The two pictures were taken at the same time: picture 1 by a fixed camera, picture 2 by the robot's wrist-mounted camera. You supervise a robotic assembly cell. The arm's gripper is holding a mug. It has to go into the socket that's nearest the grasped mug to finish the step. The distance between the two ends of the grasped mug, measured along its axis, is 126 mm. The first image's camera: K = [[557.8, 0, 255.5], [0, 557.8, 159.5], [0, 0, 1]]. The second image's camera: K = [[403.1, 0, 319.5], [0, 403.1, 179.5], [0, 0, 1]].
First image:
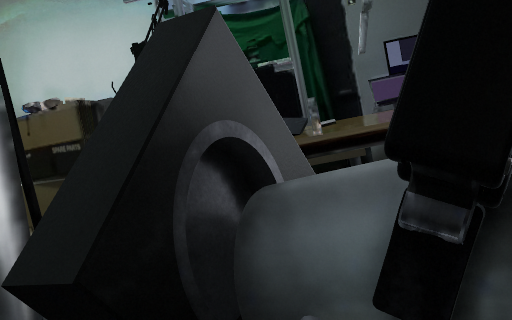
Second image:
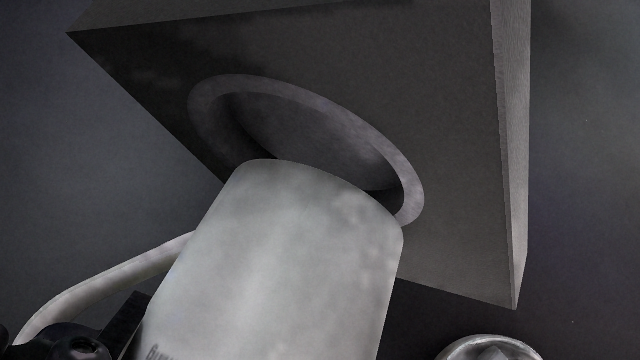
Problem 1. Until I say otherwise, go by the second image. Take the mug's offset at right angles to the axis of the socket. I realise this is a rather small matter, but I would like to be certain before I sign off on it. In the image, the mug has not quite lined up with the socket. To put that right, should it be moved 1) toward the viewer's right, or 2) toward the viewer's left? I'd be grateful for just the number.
2
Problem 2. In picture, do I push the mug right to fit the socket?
No
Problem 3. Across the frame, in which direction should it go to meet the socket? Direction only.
left
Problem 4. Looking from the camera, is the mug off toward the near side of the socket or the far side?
Far side
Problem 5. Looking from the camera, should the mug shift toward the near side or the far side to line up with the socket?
Near side
